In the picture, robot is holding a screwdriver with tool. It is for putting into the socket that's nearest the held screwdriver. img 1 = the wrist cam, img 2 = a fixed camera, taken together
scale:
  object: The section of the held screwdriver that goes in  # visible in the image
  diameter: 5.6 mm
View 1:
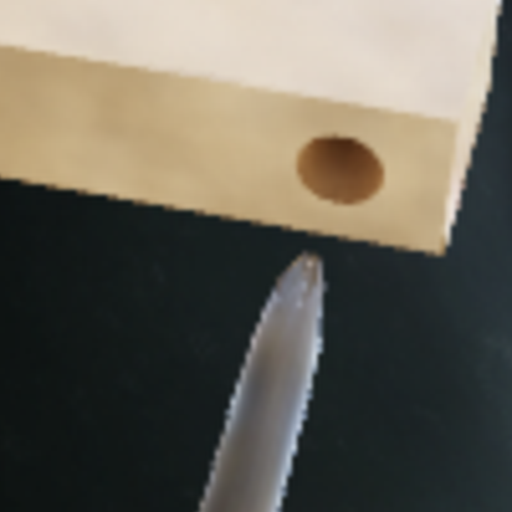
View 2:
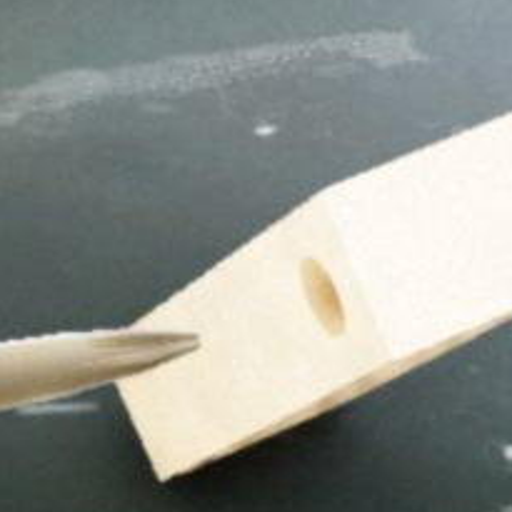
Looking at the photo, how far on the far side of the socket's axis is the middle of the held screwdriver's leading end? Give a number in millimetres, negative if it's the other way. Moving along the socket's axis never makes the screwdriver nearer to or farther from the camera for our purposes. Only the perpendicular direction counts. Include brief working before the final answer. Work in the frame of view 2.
View 2: leading end at (199, 340), socket at (322, 297)
View 1: leading end at (310, 258), socket at (339, 170)
Let g be the gap along the axis, d the offset away from view 2's camera, and s the offset downward in view 2
s ≈ -0.8 mm
In view 2 it looks 12.0 mm out along the axis: 0.94 g + 0.35 d = 12.0
In view 1 it looks -0.3 mm across the axis (right is positive): -0.99 d + 0.1 s = -0.3
Solving: g = 12.7 mm, d = 0.2 mm
Answer: +0.2
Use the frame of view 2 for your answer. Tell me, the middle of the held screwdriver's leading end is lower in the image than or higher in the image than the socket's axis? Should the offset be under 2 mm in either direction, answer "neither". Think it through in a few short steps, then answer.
Leading end at (199, 340), socket at (322, 297)
Gap along the axis ≈ 12.7 mm
Pushed straight in, it lands at (318, 290)
Its miss has a component of 8.2 px up in the image
Scale that way ≈ 10.65 px/mm
Offset = 8.2 / 10.65 = 0.8 mm
Answer: neither
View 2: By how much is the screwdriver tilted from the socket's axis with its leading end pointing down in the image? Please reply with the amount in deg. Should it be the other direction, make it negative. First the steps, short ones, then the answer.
Leading end at (199, 340)
10 mm back along its center line: (97, 358)
If it were straight, that would be at (103, 380)
The difference has a component of 22.7 px up in the image
At about 10.98 px/mm, that's 22.7 / 10.98 = 2.1 mm
Its tail end leans asin(2.1 / 10) = 12° that way, so its leading end points down in the image
Answer: +12
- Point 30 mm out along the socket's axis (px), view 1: (269, 402)
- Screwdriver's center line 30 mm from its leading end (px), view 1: (254, 452)
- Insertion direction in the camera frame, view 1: [0.26, -0.76, 0.60]
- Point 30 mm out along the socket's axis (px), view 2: (35, 418)
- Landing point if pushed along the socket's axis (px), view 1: (338, 163)
